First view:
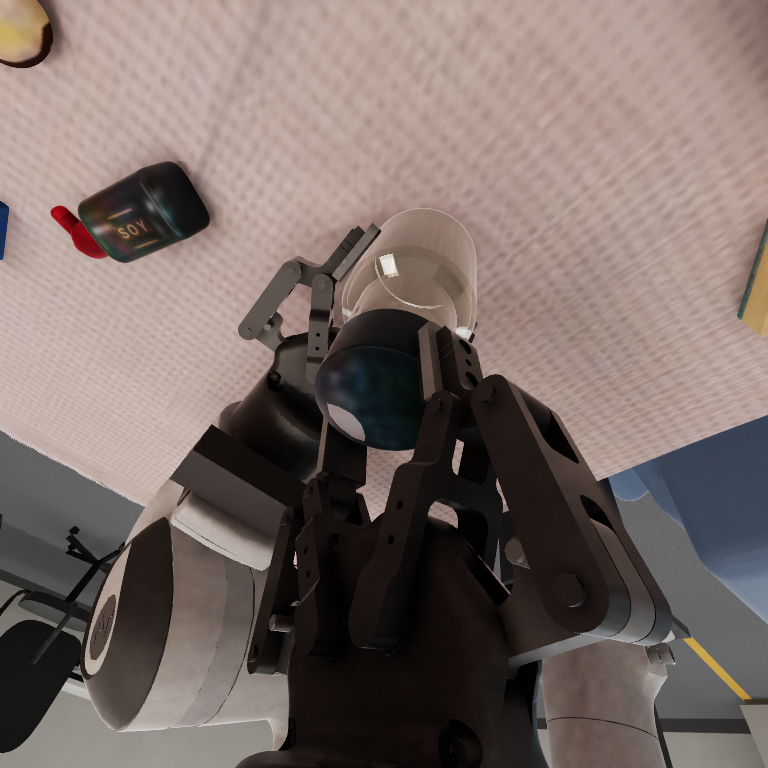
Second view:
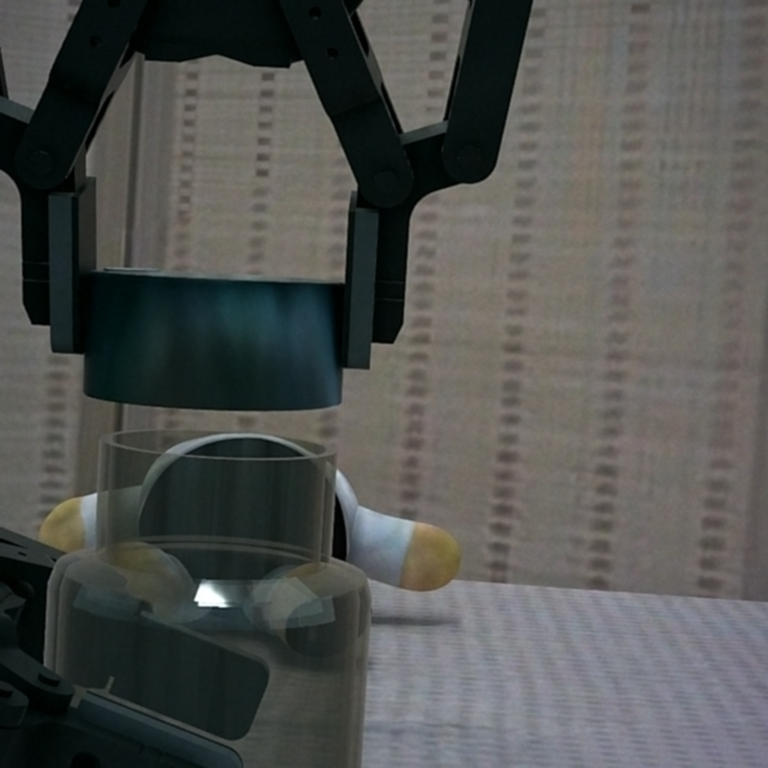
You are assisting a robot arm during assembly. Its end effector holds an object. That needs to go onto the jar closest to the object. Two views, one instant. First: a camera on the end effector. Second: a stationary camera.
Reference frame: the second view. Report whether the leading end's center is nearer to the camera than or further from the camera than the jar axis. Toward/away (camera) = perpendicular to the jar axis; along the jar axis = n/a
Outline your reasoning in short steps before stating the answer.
The second view: leading end at (213, 397), jar at (219, 443)
The first view: leading end at (393, 364), jar at (397, 347)
Let g be the gap along the axis, d the offset away from the second view's camera, and s the offset to the right in the second view
s ≈ -2.1 mm
In the second view it looks 10.5 mm out along the axis: 0.99 g + 0.12 d = 10.5
In the first view it looks 0.4 mm across the axis (right is positive): -0.92 d + 0.39 s = 0.4
Solving: g = 10.8 mm, d = -1.3 mm
Final answer: Nearer
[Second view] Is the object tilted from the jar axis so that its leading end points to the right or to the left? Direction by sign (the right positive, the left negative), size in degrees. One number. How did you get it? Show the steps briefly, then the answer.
Leading end at (213, 397)
20 mm back along its center line: (216, 311)
If it were straight, that would be at (218, 311)
The difference has a component of 1.4 px to the left
At about 4.35 px/mm, that's 1.4 / 4.35 = 0.3 mm
Its back end leans asin(0.3 / 20) = 1° that way, so its leading end points to the right
Final answer: 1
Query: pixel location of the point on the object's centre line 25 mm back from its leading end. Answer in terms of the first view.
(383, 399)
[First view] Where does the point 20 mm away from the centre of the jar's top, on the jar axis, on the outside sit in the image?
(390, 372)
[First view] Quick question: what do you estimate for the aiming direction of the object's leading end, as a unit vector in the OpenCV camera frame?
[0.19, -0.63, 0.75]
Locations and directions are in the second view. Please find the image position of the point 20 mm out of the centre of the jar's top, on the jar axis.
(224, 358)
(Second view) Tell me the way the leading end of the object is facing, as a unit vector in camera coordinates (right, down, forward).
[-0.05, 1.00, 0.08]
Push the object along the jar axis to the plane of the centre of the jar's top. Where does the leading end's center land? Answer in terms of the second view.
(210, 443)
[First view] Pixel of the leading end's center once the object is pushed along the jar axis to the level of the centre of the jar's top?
(397, 352)
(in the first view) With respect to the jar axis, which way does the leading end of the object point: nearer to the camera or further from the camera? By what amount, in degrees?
Nearer, 1°
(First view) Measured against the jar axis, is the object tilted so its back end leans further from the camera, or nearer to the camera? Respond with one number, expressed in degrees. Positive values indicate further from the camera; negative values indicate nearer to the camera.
1
